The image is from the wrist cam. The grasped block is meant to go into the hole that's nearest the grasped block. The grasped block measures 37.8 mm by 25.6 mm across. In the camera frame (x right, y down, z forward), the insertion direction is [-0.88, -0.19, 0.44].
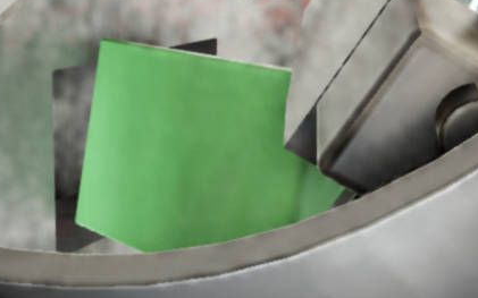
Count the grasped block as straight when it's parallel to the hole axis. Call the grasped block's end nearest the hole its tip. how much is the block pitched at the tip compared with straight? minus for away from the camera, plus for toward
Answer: -15°
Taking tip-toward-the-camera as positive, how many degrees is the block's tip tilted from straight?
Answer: -15 degrees
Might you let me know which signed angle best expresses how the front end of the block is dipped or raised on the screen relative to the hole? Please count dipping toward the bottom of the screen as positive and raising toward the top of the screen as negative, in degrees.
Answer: -2°
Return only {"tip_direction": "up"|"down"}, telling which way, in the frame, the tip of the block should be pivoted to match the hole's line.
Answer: {"tip_direction": "down"}
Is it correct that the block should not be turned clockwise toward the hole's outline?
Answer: Yes
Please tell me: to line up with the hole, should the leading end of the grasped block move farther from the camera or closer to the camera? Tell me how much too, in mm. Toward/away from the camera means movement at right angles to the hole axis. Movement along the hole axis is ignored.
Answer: closer, 3.6 mm
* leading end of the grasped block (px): (191, 137)
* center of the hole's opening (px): (144, 138)
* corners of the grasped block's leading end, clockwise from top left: (99, 36), (287, 67), (262, 216), (73, 223)
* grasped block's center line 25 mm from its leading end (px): (315, 172)
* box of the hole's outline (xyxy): [51, 37, 217, 260]
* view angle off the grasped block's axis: 43°
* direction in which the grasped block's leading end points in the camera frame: [-0.73, -0.21, 0.66]
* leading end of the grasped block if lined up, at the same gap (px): (175, 145)
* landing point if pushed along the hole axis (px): (160, 131)
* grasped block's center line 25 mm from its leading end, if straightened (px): (340, 170)
